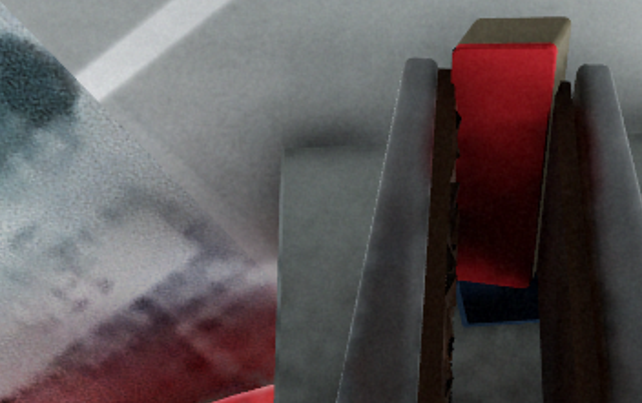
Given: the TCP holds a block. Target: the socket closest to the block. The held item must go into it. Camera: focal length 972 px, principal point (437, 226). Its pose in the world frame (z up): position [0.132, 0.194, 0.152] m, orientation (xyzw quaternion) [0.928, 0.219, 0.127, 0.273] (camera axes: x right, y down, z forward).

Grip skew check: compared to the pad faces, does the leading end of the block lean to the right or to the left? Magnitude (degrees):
1 degree right

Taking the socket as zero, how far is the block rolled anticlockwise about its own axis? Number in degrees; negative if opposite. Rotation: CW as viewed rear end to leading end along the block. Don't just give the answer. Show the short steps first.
Across its leading end, its midline runs from (456, 259) to (536, 274)
Matched to the socket, that would run from (454, 269) to (536, 264)
So it's rolled about 24° clockwise
=> -24

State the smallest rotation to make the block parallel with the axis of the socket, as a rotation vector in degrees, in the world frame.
[1, 0, 0]

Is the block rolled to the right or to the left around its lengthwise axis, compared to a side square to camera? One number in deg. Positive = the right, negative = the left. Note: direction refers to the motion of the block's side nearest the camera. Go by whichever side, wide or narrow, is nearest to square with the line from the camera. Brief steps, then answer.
Across its leading end, its midline runs from (456, 259) to (536, 274)
Square to the camera, that would run from (454, 264) to (537, 269)
So it's rolled about 13° to the left
=> -13

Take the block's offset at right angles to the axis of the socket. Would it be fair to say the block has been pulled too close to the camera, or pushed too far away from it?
pulled

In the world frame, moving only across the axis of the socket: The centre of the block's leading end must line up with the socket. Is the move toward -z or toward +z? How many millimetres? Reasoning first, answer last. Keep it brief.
Move to the right ≈ 2.1 mm, along [0.87, 0.45, 0.21]
Move away from the viewer ≈ 5.2 mm, along [0.19, 0.10, -0.98]
z: 2.1 × 0.21 + 5.2 × -0.98 = -4.7 mm
=> 4.7 mm -z

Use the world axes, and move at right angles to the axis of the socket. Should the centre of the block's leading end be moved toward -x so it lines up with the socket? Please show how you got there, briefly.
Move to the right ≈ 2.1 mm, along [0.87, 0.45, 0.21]
Move away from the viewer ≈ 5.2 mm, along [0.19, 0.10, -0.98]
x: 2.1 × 0.87 + 5.2 × 0.19 = 2.8 mm
=> no

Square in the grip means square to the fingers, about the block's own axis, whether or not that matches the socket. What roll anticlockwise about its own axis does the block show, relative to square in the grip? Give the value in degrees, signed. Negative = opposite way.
-16

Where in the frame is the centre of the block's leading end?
(496, 266)

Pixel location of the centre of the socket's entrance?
(509, 295)

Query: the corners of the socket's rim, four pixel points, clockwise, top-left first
(456, 273), (547, 268), (565, 317), (467, 324)

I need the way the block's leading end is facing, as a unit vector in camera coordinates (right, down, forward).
[-0.01, 0.83, 0.56]

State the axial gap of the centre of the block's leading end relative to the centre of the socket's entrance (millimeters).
8.7

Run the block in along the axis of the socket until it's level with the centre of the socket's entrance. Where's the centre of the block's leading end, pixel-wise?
(492, 317)

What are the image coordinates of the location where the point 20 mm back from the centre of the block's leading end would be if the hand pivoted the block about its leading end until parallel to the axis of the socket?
(504, 135)

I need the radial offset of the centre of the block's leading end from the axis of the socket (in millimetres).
5.6
